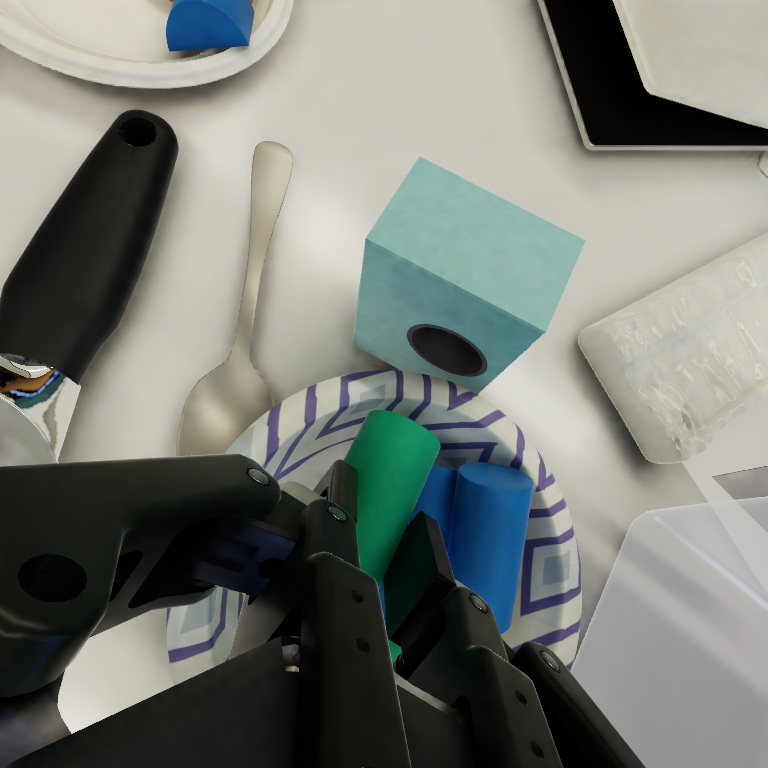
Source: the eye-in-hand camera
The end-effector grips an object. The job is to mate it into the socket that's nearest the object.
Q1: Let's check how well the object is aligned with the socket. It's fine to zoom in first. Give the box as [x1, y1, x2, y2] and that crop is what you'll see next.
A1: [260, 220, 610, 570]
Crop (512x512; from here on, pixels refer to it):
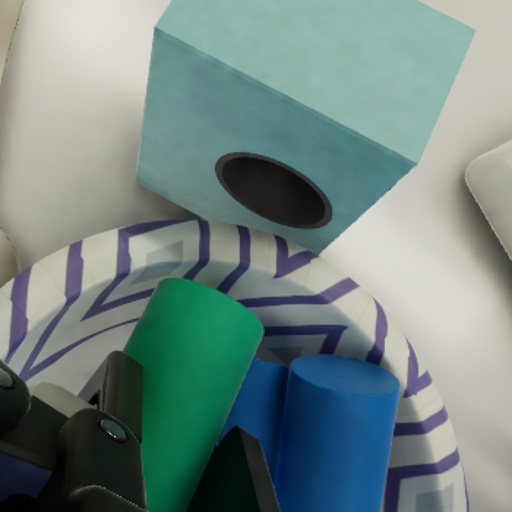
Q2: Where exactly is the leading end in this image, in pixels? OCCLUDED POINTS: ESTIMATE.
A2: (210, 308)
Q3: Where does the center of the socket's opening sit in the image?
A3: (272, 192)
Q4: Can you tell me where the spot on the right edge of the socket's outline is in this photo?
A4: (322, 218)
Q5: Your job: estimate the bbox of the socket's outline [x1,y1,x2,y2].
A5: [221, 157, 325, 224]
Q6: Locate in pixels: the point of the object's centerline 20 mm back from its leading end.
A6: (174, 382)
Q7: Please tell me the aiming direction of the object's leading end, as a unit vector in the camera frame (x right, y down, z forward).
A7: [0.43, -0.82, 0.39]
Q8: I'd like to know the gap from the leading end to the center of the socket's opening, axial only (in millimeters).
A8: 35.2
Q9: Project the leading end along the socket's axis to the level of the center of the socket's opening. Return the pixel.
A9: (270, 192)
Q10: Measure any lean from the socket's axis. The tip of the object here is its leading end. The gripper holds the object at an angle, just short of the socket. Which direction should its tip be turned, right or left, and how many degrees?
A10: Right, 2 degrees
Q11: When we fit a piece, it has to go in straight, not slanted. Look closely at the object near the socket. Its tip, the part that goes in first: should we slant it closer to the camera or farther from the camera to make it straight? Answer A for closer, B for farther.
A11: A
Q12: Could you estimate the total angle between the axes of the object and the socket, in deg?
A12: 4
